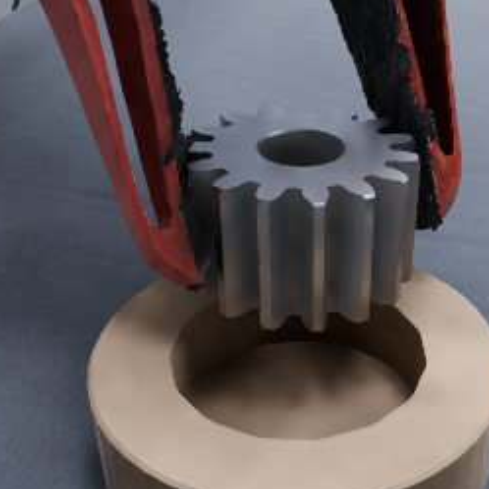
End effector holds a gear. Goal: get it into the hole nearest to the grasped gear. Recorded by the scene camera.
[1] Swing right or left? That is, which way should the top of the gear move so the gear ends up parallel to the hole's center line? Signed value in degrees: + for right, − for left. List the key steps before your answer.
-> Leading end at (301, 268)
20 mm back along its center line: (301, 173)
If it were straight, that would be at (300, 174)
The difference has a component of 1.1 px right
At about 5.59 px/mm, that's 1.1 / 5.59 = 0.2 mm
Its top leans asin(0.2 / 20) = 1° that way, so its leading end points left
Answer: -1
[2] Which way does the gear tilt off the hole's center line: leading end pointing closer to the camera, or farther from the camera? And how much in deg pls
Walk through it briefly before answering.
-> Leading end at (301, 268)
20 mm back along its center line: (301, 173)
If it were straight, that would be at (300, 174)
The difference has a component of 0.9 px farther from the camera
At about 2.59 px/mm, that's 0.9 / 2.59 = 0.3 mm
Its top leans asin(0.3 / 20) = 1° that way, so its leading end points closer to the camera
Answer: 1° closer
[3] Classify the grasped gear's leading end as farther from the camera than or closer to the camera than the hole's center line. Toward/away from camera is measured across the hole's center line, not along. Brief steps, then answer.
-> Leading end at (301, 268), hole at (299, 351)
Gap along the axis ≈ 3.8 mm
Pushed straight in, it lands at (301, 284)
Its miss has a component of 66.5 px farther from the camera
Scale that way ≈ 3.19 px/mm
Offset = 66.5 / 3.19 = 20.8 mm
Answer: farther
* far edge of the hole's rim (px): (298, 280)
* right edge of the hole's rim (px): (425, 348)
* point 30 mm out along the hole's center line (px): (297, 201)
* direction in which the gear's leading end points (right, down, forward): [-0.05, 0.82, 0.57]
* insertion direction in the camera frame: [-0.04, 0.81, 0.59]
